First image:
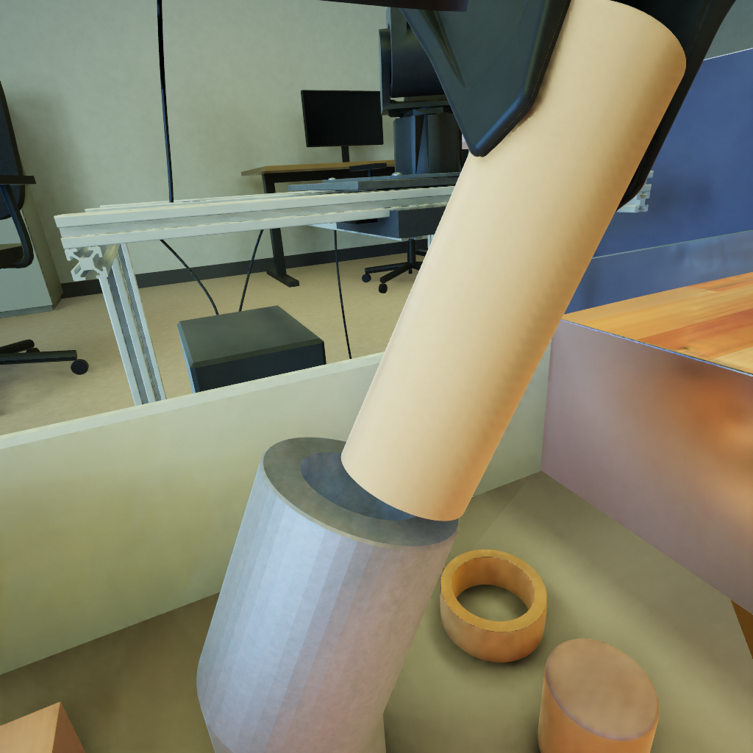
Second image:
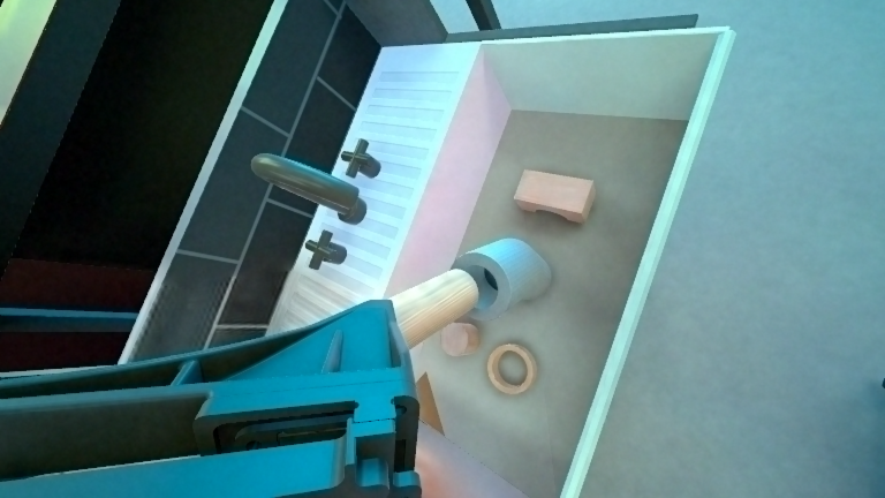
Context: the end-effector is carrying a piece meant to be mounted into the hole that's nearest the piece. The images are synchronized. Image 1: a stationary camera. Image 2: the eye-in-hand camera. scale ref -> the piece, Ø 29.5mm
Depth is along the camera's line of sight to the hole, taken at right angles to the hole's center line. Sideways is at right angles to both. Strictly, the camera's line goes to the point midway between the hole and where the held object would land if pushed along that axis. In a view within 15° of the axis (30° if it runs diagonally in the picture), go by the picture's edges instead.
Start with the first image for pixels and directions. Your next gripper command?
Tilt the piece's rear end 4 deg left, pivoting on its leading end. Move the piece 0.8 cm left and 0.5 cm away from the camera. Then guide it straight in.
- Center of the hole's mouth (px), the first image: [362, 482]
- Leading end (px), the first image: [403, 479]
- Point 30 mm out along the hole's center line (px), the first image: [405, 364]
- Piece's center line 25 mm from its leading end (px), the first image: [449, 377]
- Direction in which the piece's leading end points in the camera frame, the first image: [-0.38, 0.90, 0.21]
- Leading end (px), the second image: [460, 290]
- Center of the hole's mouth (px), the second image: [477, 287]
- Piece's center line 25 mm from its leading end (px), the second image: [437, 302]
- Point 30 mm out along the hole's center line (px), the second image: [453, 300]
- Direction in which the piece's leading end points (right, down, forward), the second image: [0.61, -0.22, 0.76]
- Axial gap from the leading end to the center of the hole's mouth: 0.7 cm
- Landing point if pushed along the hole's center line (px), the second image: [465, 287]
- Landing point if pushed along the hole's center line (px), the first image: [393, 505]
